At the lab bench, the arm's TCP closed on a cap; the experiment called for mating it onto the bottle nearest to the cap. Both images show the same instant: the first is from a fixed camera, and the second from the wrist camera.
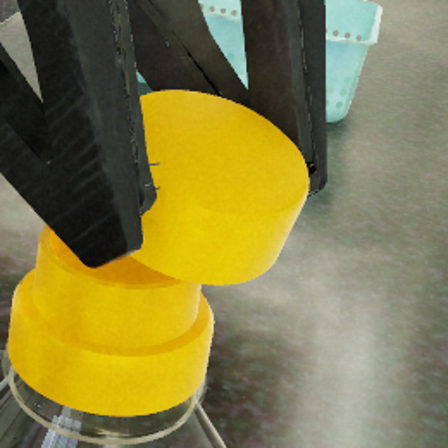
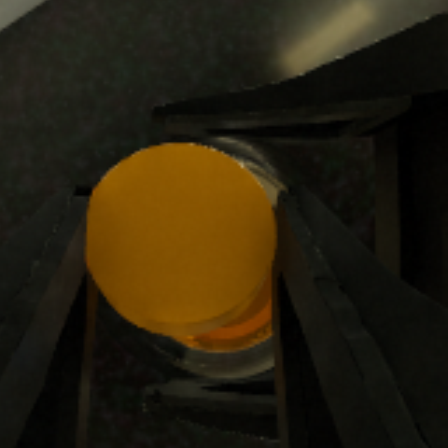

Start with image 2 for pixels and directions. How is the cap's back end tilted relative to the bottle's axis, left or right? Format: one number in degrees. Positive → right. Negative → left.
1

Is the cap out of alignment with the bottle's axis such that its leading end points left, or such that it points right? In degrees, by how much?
1° left

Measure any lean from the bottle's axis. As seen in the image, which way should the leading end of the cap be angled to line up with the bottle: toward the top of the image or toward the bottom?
top

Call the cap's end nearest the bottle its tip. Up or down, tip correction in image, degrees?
Up 14°

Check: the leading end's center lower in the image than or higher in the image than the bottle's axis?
higher

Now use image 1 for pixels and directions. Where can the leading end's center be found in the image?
x=186, y=215

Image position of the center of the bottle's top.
x=122, y=242

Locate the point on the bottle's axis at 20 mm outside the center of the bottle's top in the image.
x=140, y=117

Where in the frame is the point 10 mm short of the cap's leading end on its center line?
x=208, y=162

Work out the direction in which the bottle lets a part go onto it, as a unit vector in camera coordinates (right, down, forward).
[-0.11, 0.86, 0.49]

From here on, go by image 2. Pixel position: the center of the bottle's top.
x=223, y=277

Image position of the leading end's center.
x=180, y=249

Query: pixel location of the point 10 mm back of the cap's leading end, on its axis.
x=179, y=234

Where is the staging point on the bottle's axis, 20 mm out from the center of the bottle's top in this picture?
x=228, y=285

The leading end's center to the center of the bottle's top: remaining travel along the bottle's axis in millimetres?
5.4 mm

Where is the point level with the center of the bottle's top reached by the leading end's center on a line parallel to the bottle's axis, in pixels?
x=181, y=248

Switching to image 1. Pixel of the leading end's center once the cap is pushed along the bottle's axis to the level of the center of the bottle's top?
x=180, y=246
